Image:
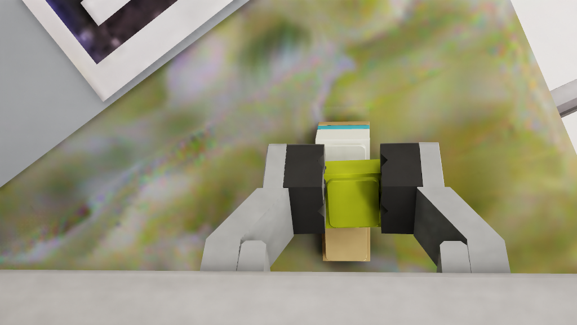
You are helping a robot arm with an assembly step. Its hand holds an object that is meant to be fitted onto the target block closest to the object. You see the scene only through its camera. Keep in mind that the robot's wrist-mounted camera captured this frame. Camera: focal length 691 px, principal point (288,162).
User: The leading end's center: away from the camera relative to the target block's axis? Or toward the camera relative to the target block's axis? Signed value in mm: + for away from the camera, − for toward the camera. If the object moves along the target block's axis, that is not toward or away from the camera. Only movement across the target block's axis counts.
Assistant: -3.0

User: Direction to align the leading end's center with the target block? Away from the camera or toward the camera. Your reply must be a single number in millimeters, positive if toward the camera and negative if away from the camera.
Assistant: -3.0

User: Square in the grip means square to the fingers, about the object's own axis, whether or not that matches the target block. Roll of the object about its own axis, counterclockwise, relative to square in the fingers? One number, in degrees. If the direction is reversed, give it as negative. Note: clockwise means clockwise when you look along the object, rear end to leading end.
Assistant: 2

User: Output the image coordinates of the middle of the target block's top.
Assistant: (342,180)

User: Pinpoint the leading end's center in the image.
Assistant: (353,186)

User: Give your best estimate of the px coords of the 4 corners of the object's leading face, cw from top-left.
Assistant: (323,160), (381,158), (383,211), (327,212)

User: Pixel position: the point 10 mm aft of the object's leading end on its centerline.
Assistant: (353,201)

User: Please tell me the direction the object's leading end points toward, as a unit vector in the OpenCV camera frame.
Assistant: [0.09, -0.38, 0.92]

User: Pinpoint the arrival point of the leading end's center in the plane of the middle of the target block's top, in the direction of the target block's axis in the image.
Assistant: (354,171)

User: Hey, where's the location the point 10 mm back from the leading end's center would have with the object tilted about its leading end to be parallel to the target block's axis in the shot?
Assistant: (353,201)
